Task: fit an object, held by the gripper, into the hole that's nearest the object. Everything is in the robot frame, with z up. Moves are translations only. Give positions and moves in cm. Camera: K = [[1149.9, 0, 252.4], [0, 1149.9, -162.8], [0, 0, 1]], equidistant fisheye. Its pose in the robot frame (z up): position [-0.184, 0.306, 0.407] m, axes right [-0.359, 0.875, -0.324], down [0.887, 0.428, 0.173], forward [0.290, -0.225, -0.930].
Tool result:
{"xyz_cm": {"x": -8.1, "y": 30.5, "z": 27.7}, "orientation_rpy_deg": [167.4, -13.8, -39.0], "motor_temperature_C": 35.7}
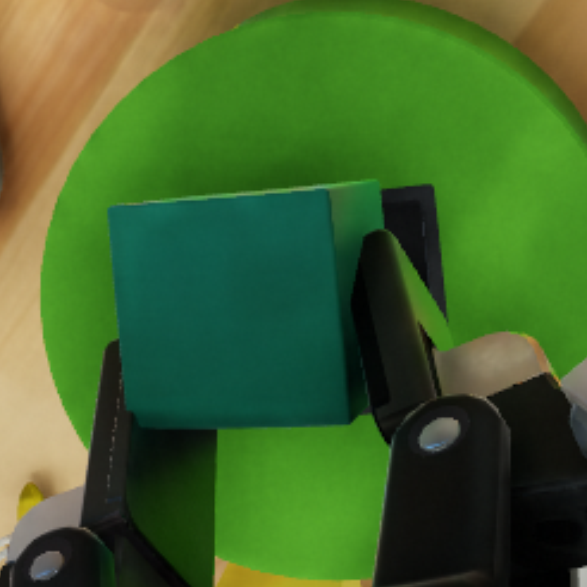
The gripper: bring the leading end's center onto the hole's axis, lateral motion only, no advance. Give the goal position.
{"x": -8.0, "y": 31.1, "z": 27.8}
